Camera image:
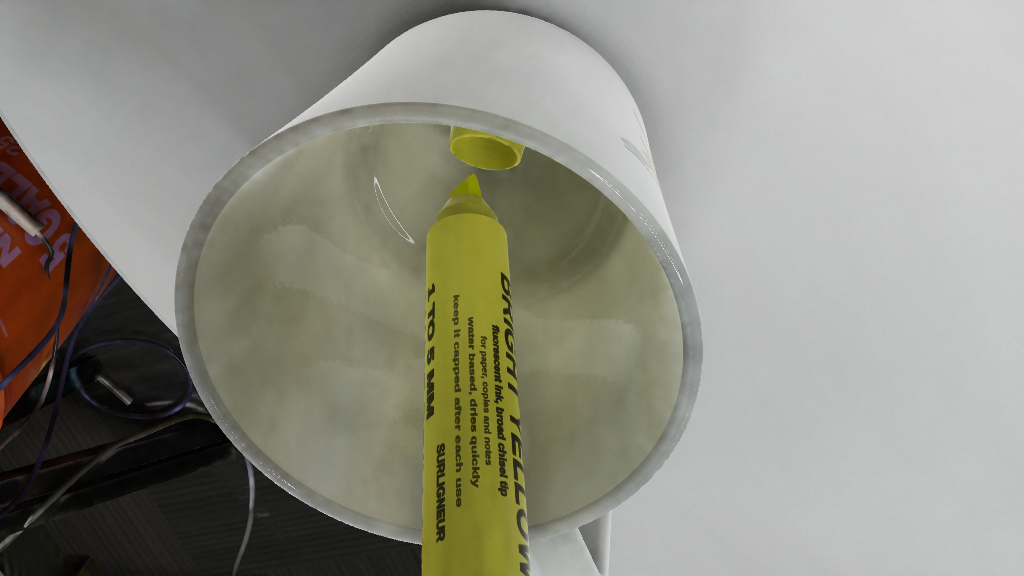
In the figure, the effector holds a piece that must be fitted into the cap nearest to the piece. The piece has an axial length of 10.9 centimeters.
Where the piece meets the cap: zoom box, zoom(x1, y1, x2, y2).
zoom(310, 30, 620, 340)
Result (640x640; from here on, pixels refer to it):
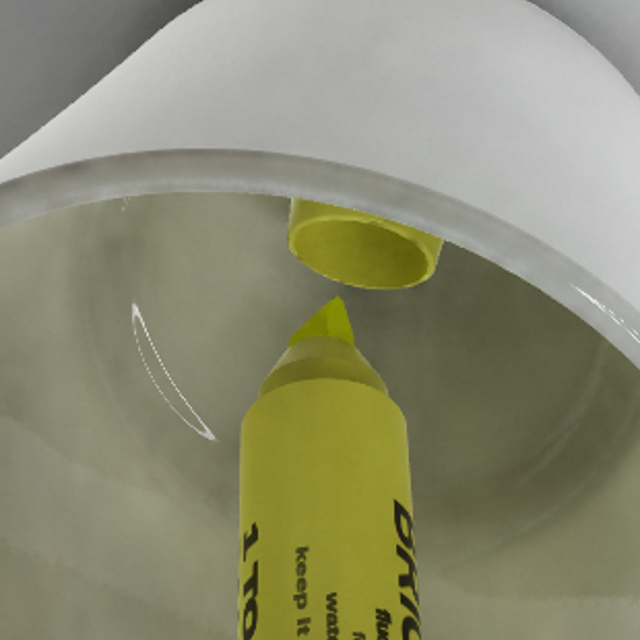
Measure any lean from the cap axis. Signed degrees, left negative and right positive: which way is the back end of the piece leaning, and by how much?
+11°
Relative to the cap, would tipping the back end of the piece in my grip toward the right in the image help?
No
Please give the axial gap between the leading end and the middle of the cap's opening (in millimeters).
10.9 mm
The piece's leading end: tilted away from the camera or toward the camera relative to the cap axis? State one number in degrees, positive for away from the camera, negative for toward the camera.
18
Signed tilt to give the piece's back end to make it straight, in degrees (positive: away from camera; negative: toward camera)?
+18°
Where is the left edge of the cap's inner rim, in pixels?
(292, 239)
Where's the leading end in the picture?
(324, 305)
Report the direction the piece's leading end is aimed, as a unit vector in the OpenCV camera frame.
[-0.05, -0.81, 0.58]
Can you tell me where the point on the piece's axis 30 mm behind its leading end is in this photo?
(331, 549)
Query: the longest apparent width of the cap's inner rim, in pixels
138 px
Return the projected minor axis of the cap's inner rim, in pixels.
62 px
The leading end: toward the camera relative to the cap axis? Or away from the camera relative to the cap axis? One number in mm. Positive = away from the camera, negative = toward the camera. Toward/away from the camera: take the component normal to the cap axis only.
-8.9
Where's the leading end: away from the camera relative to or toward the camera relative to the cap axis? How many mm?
toward, 8.9 mm
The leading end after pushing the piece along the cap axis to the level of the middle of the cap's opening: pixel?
(345, 210)
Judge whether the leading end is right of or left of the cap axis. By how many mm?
left, 2.5 mm
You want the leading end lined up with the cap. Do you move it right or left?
right
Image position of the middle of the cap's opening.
(360, 254)
